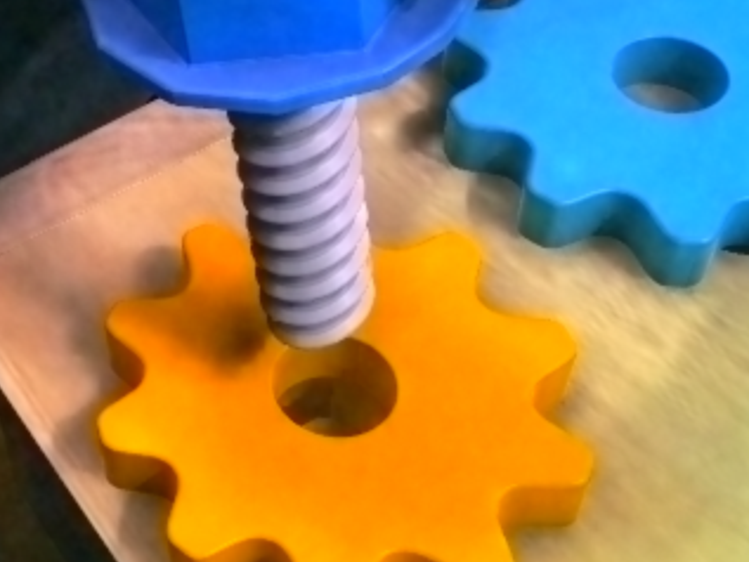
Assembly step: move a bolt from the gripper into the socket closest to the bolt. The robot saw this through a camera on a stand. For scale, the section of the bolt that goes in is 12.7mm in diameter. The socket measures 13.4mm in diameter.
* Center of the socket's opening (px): (333, 384)
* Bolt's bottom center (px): (315, 314)
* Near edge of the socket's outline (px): (330, 436)
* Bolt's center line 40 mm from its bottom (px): (277, 41)
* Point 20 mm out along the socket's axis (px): (340, 279)
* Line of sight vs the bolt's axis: 38.2°
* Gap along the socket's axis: 12.4 mm
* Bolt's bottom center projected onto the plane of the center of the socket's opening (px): (312, 376)
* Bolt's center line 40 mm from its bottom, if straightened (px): (328, 56)
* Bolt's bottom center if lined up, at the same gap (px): (337, 321)

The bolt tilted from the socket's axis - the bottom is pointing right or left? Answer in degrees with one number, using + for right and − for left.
6.4

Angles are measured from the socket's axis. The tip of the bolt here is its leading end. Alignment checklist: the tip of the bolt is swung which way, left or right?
right

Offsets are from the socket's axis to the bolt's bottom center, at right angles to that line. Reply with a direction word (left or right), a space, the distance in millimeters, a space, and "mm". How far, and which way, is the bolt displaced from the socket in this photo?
left 2.3 mm

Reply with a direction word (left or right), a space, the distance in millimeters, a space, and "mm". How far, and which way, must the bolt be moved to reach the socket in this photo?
right 2.3 mm

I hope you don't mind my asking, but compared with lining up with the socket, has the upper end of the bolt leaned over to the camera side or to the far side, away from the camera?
Far side

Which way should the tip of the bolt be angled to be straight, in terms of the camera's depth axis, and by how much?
Away from the camera, 2.8°
